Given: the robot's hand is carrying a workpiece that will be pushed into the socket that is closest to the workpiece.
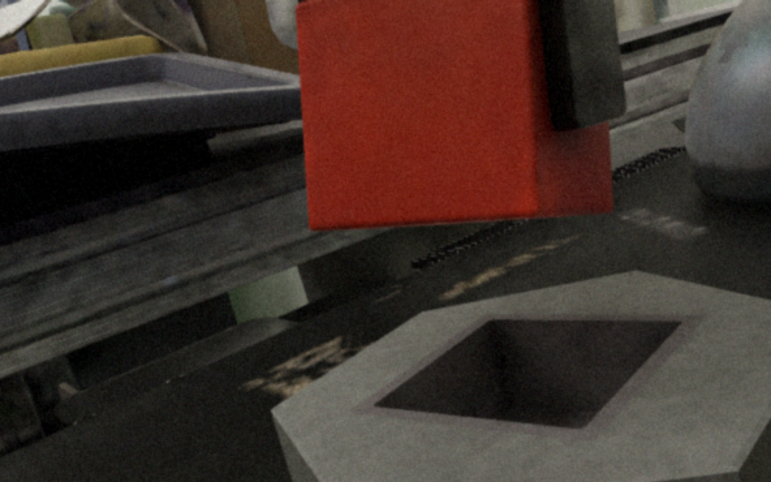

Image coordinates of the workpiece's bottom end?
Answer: [467, 222]

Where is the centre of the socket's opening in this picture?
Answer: [527, 363]

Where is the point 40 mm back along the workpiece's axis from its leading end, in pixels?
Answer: [455, 23]

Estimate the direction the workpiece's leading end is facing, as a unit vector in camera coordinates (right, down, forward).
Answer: [0.06, 1.00, 0.03]

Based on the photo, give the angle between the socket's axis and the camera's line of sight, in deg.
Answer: 68°

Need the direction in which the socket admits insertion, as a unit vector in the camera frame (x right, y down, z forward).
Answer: [0.26, 0.94, 0.21]

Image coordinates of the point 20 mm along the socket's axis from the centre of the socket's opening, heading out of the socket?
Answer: [506, 275]

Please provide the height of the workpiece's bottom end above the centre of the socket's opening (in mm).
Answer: 33.1 mm

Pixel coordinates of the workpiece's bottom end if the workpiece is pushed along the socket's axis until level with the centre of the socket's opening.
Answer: [502, 371]

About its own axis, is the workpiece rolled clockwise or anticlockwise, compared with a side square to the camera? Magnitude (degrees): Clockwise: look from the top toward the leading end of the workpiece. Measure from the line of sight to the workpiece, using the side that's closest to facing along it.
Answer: clockwise, 25°

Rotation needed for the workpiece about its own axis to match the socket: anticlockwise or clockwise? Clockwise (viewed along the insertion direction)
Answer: clockwise

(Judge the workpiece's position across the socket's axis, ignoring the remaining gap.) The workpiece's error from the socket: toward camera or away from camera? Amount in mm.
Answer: Toward camera, 1.5 mm.

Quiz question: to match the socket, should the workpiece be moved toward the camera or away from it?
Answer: Away from it

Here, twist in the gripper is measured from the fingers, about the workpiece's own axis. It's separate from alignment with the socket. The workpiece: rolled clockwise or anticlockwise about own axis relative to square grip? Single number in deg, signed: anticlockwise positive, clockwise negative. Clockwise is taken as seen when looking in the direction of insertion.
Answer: 9

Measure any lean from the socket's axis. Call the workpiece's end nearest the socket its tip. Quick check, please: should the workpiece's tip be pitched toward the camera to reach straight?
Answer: No

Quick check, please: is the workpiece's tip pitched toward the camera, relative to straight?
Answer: Yes

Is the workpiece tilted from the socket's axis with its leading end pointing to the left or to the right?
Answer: left

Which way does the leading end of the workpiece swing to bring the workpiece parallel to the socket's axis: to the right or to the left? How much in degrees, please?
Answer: right, 10°

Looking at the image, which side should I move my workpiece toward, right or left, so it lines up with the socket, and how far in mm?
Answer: Right, 5.4 mm

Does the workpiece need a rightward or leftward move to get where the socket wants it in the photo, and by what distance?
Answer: Rightward, 5.4 mm
